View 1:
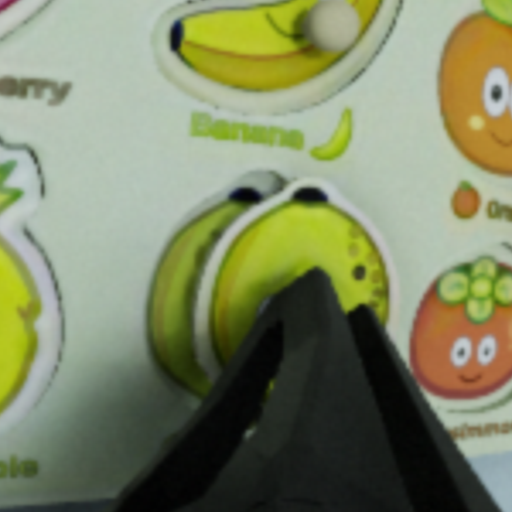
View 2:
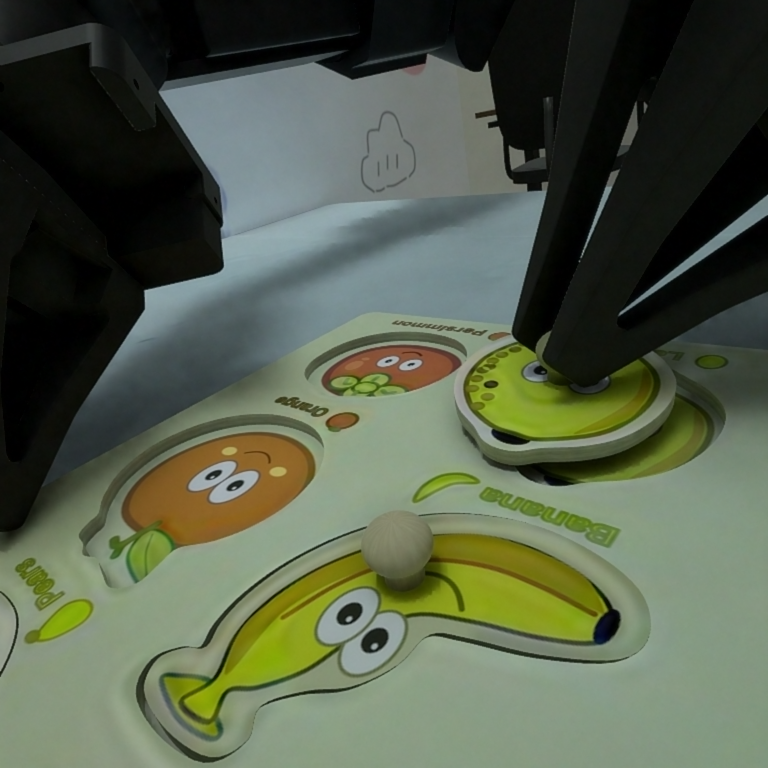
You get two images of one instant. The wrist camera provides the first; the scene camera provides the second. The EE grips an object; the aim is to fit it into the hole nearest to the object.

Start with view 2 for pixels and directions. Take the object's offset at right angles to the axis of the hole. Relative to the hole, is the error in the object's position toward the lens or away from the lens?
Away from the lens
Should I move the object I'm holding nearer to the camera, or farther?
I should move it nearer.
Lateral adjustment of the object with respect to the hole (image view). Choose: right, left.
Right
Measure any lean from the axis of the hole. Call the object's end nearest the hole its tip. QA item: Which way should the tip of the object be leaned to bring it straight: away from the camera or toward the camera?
The tip should be leaned 5° toward the camera.
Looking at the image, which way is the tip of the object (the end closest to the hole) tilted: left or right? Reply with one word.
left
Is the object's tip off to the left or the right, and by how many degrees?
The left, 4°
